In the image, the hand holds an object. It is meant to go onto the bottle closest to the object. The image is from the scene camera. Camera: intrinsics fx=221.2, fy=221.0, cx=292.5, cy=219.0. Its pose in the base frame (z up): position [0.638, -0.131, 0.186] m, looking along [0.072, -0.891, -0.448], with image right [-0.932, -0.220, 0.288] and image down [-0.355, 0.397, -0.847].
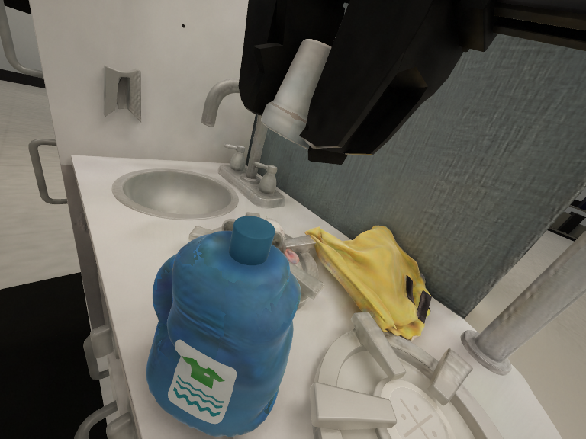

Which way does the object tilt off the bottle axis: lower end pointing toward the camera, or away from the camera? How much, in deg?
toward, 1°
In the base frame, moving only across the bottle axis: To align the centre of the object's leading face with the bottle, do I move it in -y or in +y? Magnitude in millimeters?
+y, 7 mm
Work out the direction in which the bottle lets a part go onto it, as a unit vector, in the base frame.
[0.00, 0.00, -1.00]
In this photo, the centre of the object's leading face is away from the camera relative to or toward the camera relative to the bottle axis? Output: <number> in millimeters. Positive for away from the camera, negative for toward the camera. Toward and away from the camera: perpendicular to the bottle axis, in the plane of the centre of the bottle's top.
6
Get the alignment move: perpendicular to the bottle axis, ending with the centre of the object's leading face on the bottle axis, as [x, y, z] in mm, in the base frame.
[4.2, 6.8, 0.0]
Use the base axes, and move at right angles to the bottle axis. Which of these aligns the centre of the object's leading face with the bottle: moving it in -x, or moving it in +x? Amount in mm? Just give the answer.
+x, 4 mm
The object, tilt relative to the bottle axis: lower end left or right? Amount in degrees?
left, 9°
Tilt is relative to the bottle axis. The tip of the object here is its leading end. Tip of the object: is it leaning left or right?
Left.
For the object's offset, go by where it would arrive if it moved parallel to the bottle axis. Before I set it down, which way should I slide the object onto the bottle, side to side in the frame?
Left
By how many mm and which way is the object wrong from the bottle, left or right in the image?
6 mm right
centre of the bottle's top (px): [255, 225]
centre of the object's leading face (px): [296, 138]
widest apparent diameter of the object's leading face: 78 px
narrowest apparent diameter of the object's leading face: 8 px
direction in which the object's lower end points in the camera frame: [-0.43, 0.81, 0.41]
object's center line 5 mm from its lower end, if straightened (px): [300, 122]
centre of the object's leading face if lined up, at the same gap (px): [278, 135]
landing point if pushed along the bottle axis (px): [271, 222]
